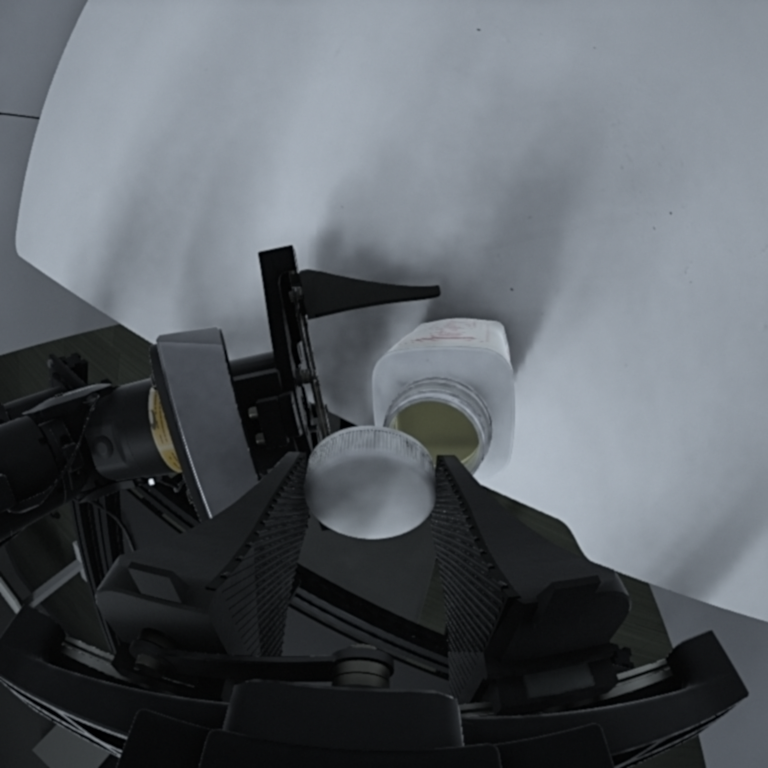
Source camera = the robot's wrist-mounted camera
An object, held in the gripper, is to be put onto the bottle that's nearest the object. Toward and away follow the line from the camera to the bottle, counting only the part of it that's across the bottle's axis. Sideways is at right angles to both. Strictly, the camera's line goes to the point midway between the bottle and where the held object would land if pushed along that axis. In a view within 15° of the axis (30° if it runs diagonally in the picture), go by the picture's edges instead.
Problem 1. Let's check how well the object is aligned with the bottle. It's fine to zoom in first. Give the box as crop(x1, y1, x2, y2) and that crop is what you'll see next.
crop(210, 290, 530, 610)
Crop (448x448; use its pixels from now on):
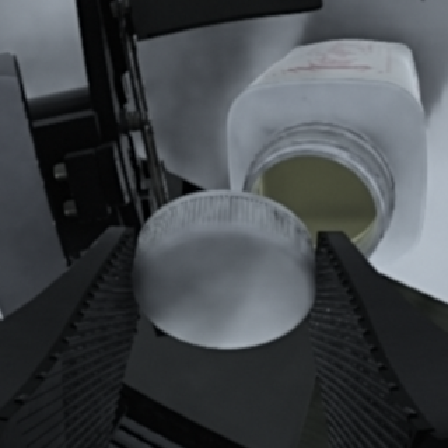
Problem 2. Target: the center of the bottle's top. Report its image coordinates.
(310,219)
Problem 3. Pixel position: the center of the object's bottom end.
(225,259)
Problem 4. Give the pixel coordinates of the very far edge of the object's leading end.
(197,311)
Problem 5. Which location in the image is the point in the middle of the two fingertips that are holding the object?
(225,264)
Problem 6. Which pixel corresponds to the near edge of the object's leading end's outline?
(259,194)
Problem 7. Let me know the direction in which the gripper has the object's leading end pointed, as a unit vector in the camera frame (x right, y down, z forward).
[0.00, -0.52, 0.85]
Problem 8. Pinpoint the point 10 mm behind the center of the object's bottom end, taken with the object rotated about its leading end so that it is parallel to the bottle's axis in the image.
(211,282)
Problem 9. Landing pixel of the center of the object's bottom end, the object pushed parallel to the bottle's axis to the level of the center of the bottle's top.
(245,228)
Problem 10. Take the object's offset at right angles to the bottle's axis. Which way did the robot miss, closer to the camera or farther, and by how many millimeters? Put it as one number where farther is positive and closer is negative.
+10.2 mm
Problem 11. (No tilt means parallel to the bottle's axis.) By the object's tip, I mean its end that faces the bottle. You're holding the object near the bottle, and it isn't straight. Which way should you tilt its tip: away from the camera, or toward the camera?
away
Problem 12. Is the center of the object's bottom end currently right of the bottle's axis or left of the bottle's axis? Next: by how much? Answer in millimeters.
13.4 mm left
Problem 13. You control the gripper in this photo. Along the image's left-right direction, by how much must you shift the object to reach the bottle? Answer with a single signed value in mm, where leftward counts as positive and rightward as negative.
-13.4 mm
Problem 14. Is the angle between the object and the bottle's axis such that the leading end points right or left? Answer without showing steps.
Left
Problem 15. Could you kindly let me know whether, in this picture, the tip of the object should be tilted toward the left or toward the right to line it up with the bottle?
The tip should be tilted toward the right.
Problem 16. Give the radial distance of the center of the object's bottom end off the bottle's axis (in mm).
16.9
